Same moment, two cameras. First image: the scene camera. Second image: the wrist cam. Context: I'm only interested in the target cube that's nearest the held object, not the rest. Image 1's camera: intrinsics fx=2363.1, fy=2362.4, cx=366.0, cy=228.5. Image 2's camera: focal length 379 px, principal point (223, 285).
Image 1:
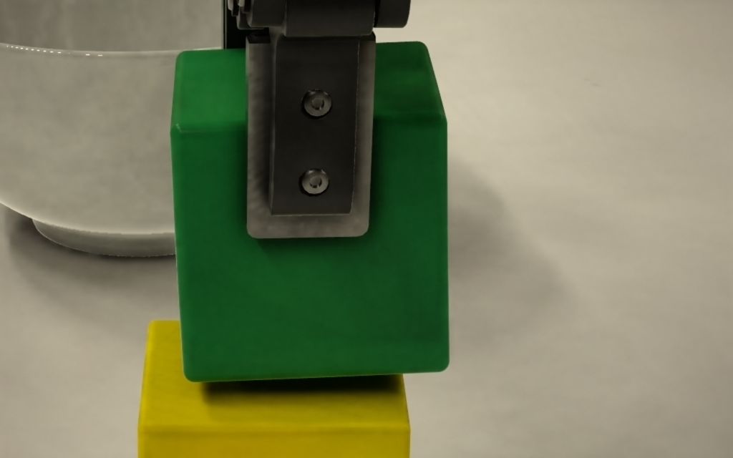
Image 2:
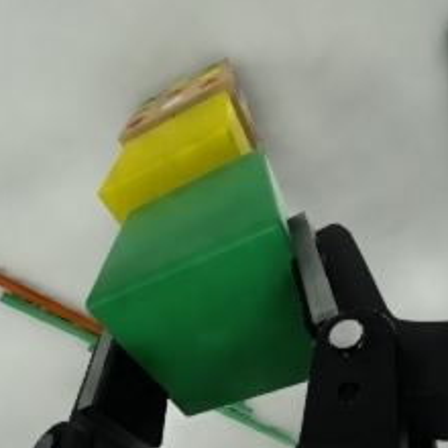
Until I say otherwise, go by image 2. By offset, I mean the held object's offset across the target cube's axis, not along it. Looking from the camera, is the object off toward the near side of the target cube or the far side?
Far side
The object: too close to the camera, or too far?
Too far
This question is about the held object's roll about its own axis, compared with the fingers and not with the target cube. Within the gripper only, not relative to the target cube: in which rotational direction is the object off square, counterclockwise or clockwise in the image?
Clockwise
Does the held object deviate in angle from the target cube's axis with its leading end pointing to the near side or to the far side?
far side
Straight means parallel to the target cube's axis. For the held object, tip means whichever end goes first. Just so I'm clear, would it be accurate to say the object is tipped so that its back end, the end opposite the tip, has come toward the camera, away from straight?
Yes
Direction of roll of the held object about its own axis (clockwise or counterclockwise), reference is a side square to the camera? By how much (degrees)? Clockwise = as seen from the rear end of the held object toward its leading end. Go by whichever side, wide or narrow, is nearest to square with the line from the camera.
27 degrees counterclockwise
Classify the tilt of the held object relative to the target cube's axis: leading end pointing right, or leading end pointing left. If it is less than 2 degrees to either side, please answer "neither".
neither
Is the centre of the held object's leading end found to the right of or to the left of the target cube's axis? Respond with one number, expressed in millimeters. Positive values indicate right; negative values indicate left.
10.5
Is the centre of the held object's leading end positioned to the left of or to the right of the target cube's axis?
right
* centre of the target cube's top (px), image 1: (273, 369)
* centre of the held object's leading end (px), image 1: (313, 329)
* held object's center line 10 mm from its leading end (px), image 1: (311, 281)
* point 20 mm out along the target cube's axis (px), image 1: (274, 271)
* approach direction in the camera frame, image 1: [-0.02, 0.93, 0.36]
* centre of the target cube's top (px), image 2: (194, 223)
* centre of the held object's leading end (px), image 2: (224, 239)
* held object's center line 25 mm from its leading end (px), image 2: (223, 281)
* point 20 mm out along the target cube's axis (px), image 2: (191, 256)
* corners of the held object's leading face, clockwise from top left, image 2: (126, 210), (260, 144), (312, 266), (196, 310)
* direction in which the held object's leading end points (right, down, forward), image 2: [0.00, -0.59, 0.81]
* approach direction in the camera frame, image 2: [-0.01, -0.63, 0.78]
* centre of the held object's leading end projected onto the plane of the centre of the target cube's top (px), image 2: (223, 232)
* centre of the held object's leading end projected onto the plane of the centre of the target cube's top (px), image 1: (313, 352)
